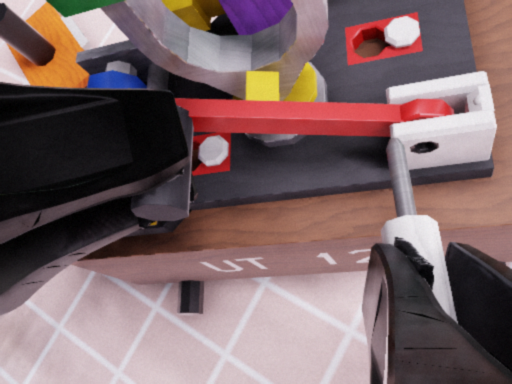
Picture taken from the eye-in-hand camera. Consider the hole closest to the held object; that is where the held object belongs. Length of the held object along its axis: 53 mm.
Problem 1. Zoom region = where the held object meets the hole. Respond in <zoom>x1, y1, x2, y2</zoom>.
<zoom>300, 100, 480, 280</zoom>
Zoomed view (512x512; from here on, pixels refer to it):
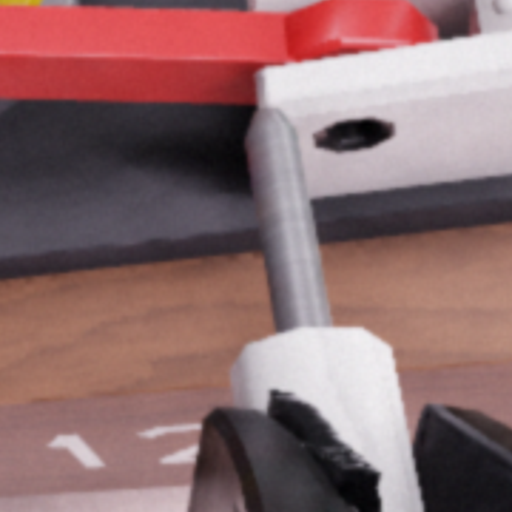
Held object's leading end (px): (266, 112)
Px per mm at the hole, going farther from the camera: 3.9
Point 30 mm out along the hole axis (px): (389, 415)
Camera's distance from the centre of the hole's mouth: 15.4 cm
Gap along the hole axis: 1 mm
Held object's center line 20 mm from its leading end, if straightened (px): (287, 304)
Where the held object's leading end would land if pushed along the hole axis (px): (265, 100)

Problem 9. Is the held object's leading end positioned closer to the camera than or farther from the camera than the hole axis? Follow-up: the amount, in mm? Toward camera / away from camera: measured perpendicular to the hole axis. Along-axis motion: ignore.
11 mm closer

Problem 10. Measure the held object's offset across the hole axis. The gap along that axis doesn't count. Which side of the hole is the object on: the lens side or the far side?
the lens side

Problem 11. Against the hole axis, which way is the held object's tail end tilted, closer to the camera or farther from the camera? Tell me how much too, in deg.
6° closer

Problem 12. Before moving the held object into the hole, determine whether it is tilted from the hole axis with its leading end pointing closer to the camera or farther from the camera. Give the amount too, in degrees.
6° farther

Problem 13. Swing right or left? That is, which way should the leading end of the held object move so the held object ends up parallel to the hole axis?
Right

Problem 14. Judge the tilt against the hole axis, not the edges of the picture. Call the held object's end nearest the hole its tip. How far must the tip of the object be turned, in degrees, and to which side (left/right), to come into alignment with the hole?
3 degrees, right
